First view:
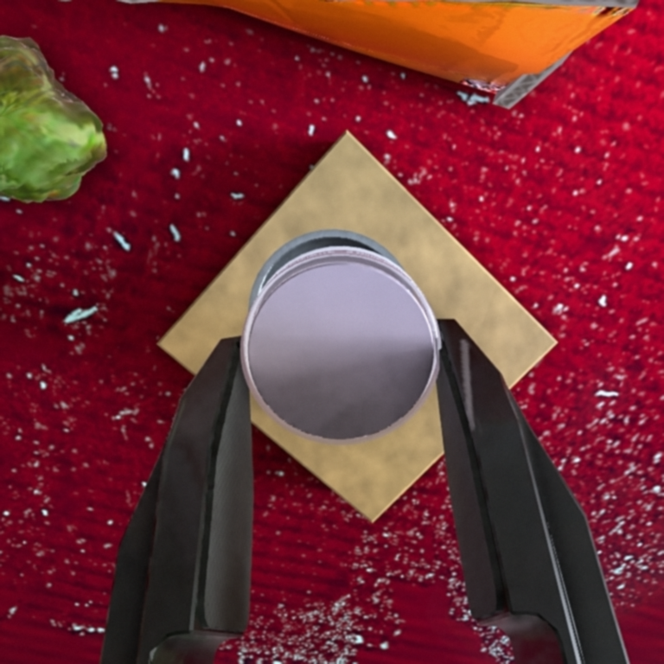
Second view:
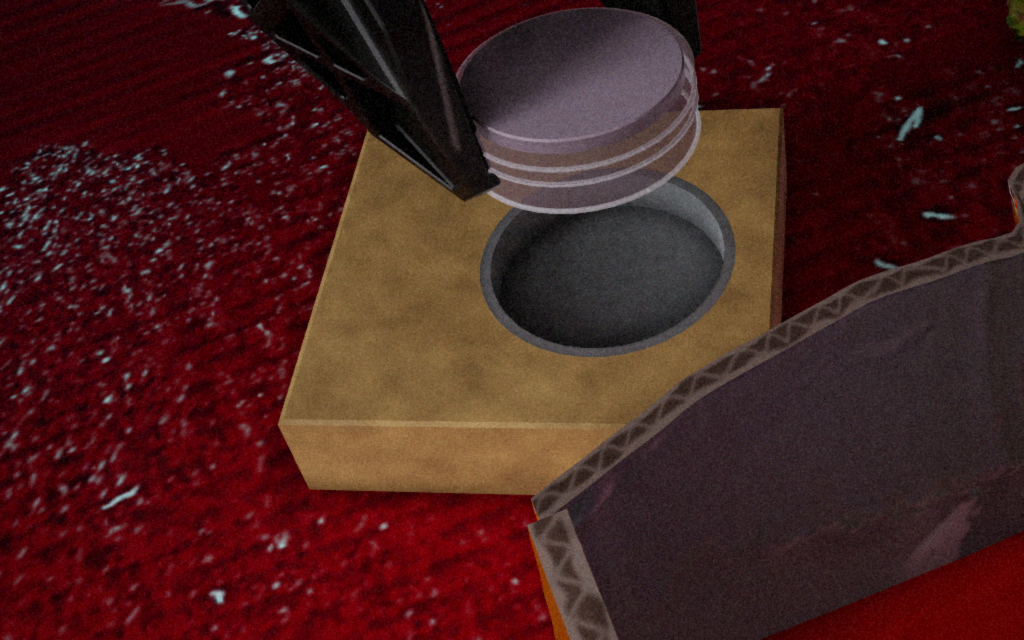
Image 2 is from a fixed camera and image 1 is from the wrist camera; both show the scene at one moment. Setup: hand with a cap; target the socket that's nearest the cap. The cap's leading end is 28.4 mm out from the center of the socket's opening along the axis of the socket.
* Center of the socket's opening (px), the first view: [332, 314]
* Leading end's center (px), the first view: [340, 335]
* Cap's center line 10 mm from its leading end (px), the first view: [340, 350]
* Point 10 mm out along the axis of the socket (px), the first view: [334, 321]
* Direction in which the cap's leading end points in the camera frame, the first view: [0.02, -0.28, 0.96]
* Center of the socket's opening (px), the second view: [605, 257]
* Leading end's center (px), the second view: [582, 140]
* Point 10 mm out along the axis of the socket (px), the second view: [598, 217]
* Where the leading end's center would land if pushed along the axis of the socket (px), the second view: [604, 260]
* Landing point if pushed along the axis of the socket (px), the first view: [334, 312]
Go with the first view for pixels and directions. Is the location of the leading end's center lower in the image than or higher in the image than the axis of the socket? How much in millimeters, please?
0 mm
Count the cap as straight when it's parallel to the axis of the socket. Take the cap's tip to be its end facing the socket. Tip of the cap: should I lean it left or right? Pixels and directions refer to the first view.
Left.
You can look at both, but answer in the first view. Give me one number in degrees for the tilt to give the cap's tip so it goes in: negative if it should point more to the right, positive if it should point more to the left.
+3°
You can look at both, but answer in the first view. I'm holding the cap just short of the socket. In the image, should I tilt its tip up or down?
Down
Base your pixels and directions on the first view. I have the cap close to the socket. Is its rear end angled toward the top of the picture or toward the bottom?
Bottom
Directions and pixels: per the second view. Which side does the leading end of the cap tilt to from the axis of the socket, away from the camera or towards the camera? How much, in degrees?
Towards, 5°
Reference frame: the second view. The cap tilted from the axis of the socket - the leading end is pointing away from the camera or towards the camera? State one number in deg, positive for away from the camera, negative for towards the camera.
-5
